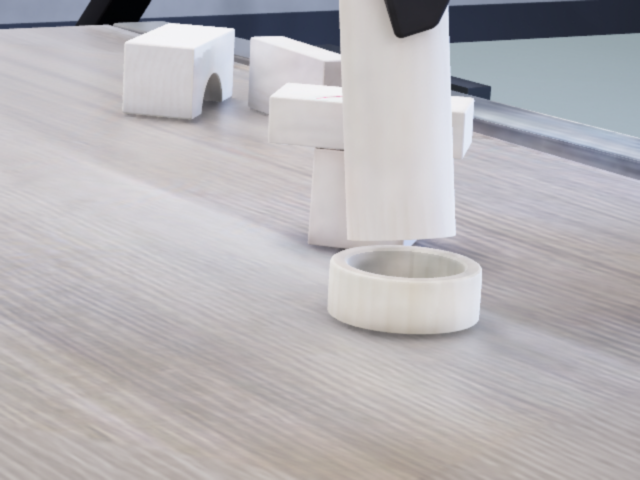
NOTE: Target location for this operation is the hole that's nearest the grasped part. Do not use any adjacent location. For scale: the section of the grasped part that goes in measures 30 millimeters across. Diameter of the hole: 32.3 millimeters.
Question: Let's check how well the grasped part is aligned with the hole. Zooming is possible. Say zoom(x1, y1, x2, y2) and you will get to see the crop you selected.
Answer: zoom(260, 0, 580, 320)
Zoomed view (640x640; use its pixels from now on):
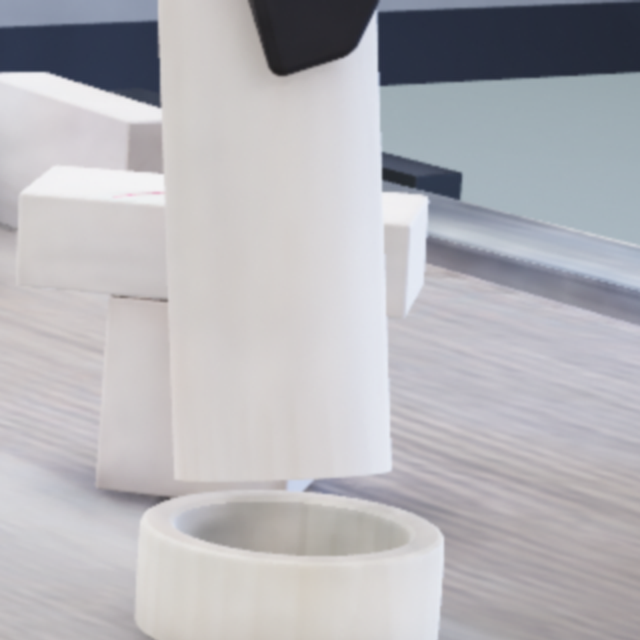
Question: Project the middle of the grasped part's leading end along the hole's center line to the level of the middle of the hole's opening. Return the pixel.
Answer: [279, 524]
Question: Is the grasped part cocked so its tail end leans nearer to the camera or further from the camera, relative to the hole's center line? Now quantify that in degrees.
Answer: Further, 10 degrees
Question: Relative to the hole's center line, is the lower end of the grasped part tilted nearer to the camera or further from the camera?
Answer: Nearer
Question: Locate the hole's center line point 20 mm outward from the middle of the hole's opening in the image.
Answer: [301, 383]
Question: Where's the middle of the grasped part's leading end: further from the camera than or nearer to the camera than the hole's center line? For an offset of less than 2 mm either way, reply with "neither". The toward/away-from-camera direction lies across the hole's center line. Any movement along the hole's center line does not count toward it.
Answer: neither
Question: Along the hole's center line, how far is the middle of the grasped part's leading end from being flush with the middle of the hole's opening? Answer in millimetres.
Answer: 7 mm
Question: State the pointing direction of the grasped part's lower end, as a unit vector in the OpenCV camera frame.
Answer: [0.04, 1.00, 0.05]
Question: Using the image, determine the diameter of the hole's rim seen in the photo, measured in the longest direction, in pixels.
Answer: 239 px
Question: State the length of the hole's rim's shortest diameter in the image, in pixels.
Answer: 57 px
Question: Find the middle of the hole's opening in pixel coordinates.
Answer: [292, 524]
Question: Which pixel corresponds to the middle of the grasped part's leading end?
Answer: [282, 474]
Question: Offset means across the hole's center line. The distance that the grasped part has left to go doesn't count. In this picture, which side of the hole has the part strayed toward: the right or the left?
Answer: It has strayed toward the left.
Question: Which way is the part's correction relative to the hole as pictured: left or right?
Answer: Right
